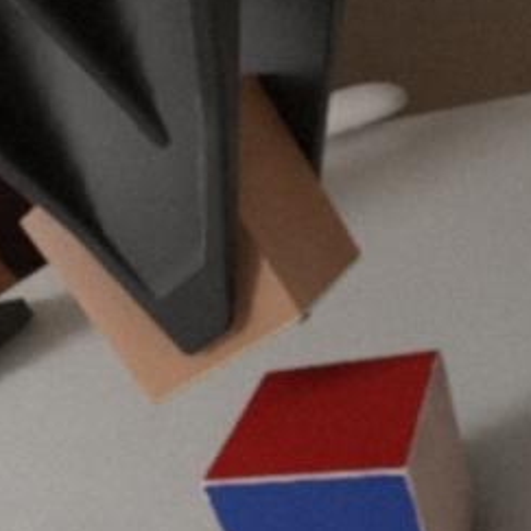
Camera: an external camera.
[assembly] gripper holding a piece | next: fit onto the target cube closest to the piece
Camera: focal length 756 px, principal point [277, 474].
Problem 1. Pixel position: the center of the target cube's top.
[324, 412]
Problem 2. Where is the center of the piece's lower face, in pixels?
[264, 331]
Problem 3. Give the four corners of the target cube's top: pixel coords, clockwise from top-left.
[263, 370], [442, 346], [408, 470], [196, 483]
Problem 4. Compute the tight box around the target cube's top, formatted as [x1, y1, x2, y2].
[196, 346, 442, 483]
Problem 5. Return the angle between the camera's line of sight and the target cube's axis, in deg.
60
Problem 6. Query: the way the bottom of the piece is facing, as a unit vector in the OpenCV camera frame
[0.55, 0.79, 0.26]
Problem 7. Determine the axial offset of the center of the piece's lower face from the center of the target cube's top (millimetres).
13.3
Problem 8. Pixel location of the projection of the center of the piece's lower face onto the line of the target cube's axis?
[305, 353]
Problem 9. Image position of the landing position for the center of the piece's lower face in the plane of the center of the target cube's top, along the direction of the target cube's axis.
[284, 386]
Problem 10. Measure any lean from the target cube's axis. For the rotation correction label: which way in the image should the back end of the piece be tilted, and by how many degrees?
Right, 14°
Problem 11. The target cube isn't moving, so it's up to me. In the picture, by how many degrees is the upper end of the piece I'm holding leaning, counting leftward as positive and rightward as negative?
14°
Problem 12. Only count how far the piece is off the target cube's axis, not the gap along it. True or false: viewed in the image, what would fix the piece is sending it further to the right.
True
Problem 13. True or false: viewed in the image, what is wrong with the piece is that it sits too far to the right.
False
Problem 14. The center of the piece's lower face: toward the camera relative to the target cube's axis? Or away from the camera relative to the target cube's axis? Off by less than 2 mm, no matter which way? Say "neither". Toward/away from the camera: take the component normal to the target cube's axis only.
Away
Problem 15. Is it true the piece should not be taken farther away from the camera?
Yes
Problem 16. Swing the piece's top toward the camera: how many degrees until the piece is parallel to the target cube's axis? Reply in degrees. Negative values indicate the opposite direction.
17
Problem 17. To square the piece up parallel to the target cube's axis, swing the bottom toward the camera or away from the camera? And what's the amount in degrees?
17° away
